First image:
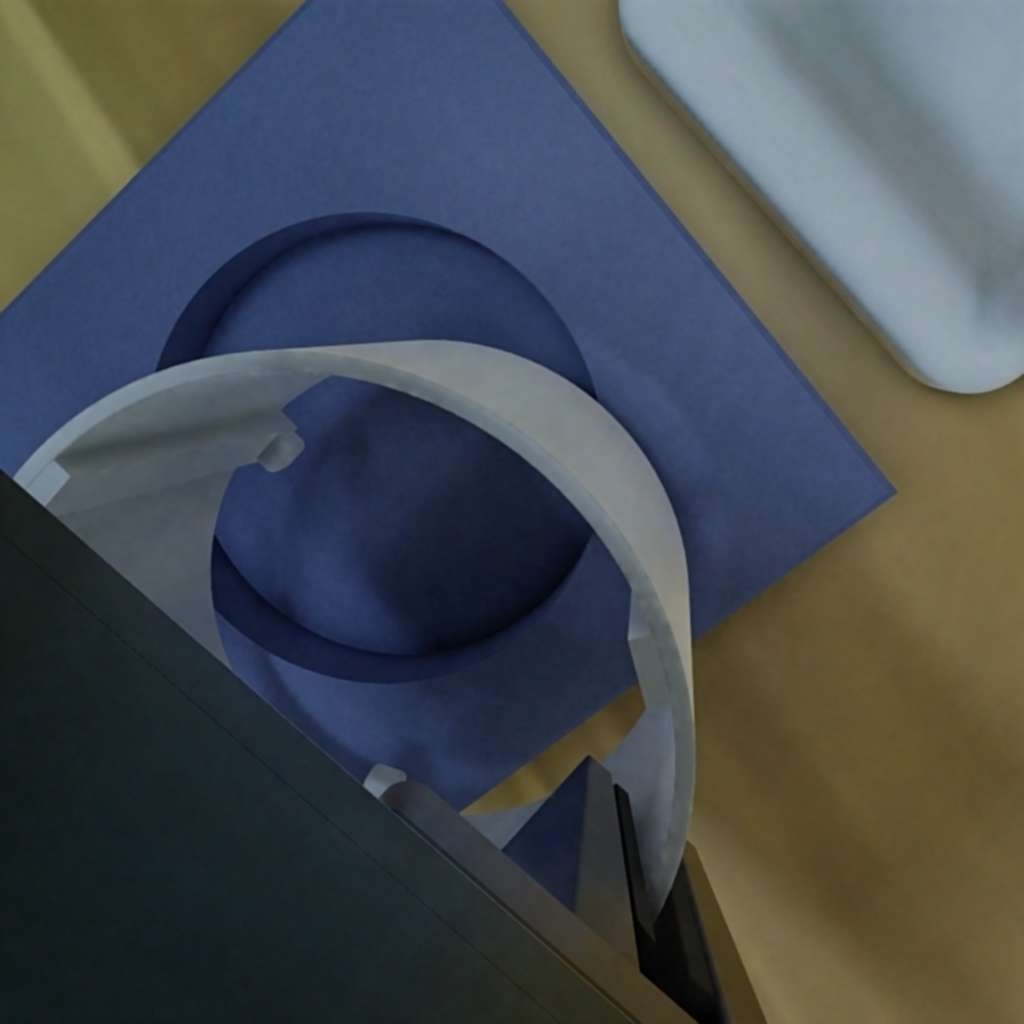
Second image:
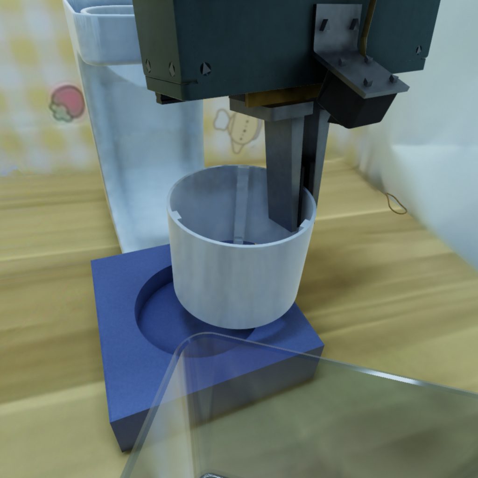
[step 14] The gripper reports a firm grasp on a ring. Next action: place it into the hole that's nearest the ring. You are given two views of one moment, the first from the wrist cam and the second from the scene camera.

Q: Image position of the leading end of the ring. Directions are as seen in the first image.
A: [434, 593]
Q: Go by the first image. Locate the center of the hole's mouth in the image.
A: [367, 457]
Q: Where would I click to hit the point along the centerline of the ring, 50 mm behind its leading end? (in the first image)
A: [335, 704]
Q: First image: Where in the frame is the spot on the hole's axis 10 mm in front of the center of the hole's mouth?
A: [350, 464]
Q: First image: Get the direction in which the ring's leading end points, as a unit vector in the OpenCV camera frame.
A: [0.16, -0.18, 0.97]
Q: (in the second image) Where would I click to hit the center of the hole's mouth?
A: [199, 301]
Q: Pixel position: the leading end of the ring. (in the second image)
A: [236, 277]
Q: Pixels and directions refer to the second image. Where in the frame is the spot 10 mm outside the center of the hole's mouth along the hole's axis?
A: [198, 291]
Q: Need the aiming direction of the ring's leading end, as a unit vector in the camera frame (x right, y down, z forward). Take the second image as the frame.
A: [-0.06, 0.77, 0.63]
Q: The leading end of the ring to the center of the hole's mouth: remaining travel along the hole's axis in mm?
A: 15.3 mm
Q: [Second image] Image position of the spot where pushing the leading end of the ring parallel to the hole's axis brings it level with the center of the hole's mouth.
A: [235, 293]
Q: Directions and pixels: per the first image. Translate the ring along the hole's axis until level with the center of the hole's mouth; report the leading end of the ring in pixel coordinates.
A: [454, 572]
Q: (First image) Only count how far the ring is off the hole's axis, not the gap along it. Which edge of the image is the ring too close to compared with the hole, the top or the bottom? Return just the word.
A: bottom
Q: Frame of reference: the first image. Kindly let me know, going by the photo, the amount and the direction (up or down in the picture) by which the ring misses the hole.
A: Down, 20.4 mm
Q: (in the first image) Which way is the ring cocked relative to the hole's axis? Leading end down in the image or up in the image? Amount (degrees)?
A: 0 degrees
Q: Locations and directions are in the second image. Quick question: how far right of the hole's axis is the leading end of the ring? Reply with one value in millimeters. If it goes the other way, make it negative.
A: 24.5
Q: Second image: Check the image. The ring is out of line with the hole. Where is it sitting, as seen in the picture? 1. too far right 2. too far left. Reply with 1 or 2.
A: 1
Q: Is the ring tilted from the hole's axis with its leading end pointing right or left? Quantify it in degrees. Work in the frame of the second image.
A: 0 degrees
